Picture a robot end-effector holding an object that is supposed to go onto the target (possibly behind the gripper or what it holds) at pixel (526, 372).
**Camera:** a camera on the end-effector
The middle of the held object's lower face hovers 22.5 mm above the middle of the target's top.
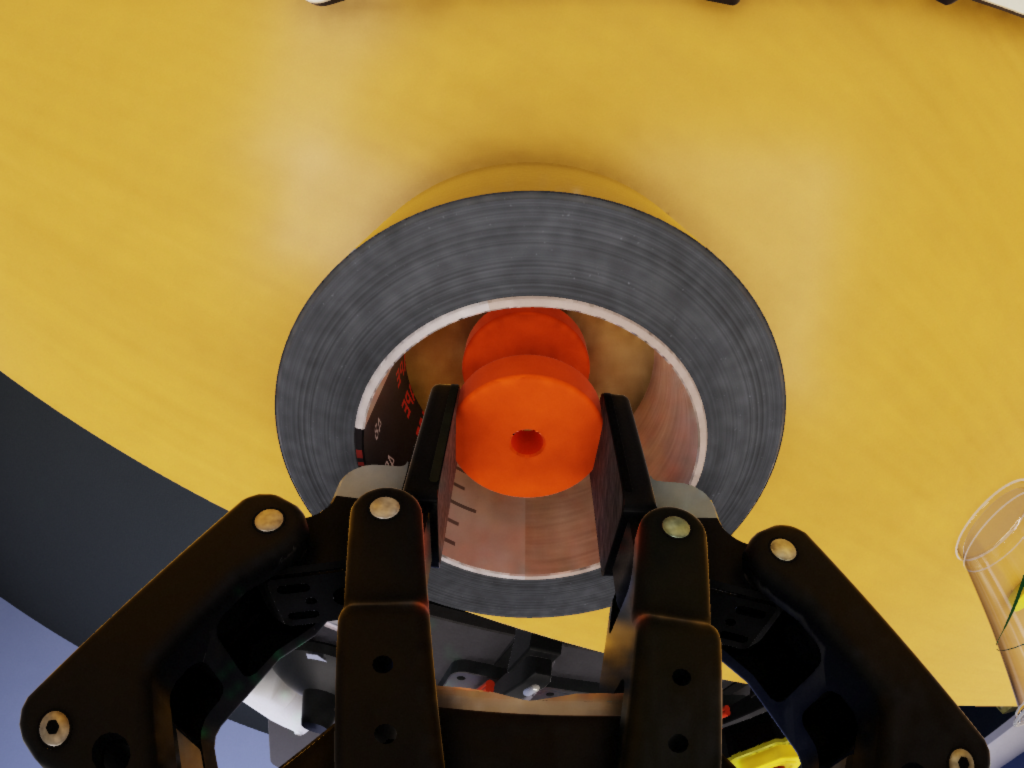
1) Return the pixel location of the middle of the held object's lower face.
[527, 417]
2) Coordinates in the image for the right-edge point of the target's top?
[590, 372]
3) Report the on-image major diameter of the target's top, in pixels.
128 px
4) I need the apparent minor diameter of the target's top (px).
112 px
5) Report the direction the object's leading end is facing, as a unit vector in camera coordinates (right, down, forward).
[0.03, -0.54, 0.84]
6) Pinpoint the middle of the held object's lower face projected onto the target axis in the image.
[526, 417]
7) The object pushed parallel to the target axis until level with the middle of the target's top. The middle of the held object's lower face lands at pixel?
[527, 372]
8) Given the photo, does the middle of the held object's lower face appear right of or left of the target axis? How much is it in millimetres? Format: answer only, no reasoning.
Right, 0.3 mm
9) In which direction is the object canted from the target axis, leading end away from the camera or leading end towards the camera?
Towards
